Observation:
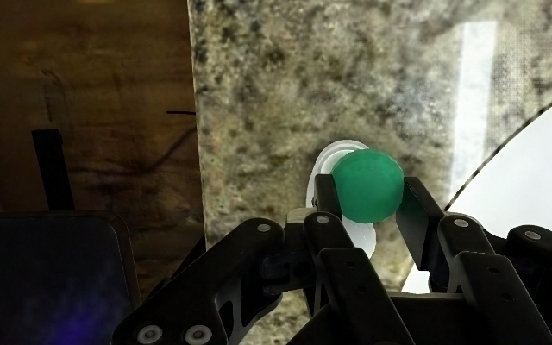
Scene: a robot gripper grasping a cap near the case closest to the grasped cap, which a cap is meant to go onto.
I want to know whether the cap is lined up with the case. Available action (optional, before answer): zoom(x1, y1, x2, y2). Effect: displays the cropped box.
zoom(250, 80, 440, 270)
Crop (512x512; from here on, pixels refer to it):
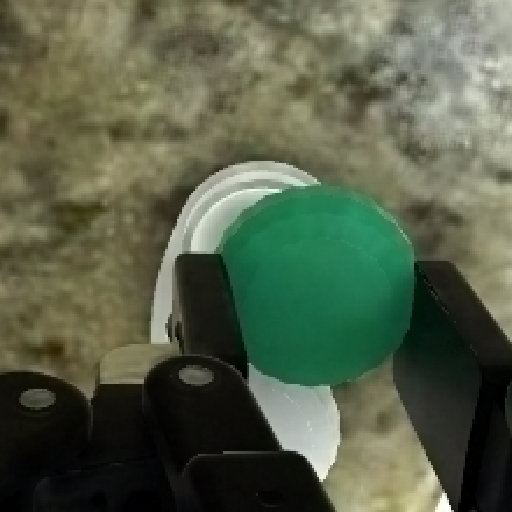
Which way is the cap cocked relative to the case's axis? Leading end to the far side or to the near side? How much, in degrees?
near side, 7°
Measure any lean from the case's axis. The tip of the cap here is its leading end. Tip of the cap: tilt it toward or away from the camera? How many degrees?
Away, 7°
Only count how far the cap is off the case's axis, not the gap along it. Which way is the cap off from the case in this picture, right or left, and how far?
Right, 7 mm
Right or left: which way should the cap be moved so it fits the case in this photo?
left
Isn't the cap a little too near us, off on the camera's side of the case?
No
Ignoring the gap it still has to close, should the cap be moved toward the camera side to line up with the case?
Yes
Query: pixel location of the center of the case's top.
(261,257)
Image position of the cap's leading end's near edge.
(294,185)
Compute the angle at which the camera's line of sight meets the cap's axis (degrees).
24°
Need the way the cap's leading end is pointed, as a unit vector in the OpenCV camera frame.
[0.10, -0.36, 0.93]
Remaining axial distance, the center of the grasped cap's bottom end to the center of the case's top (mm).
10 mm
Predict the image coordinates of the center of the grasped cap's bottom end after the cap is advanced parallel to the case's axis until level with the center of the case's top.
(306,262)
